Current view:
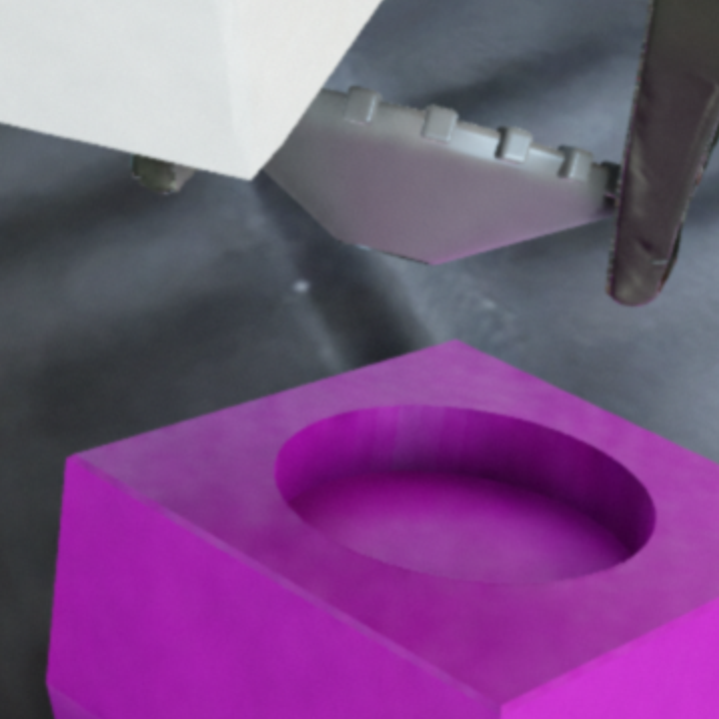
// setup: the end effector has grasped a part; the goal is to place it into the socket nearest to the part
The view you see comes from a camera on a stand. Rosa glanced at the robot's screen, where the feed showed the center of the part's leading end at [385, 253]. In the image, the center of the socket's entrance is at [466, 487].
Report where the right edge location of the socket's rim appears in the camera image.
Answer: [656, 514]

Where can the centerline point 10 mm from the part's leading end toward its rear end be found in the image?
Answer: [407, 166]

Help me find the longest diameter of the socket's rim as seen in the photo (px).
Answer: 385 px

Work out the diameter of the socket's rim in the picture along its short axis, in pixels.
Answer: 169 px

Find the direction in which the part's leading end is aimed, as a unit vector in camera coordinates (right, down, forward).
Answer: [-0.24, 0.97, -0.04]

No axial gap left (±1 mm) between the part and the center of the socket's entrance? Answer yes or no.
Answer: No

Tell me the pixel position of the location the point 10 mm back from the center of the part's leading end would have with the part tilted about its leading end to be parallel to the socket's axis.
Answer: [397, 169]

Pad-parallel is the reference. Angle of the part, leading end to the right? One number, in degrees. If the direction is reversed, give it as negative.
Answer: 0

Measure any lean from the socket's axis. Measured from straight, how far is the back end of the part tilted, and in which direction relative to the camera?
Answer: 22°, away from the camera

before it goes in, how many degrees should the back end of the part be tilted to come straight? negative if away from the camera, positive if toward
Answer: +22°

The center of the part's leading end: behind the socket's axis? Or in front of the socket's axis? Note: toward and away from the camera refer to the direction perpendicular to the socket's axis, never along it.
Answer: Behind

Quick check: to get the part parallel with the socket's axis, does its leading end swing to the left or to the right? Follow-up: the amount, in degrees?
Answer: Right, 6°

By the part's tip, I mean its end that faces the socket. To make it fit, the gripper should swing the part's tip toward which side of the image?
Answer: Right

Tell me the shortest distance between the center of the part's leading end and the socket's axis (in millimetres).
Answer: 13.9 mm
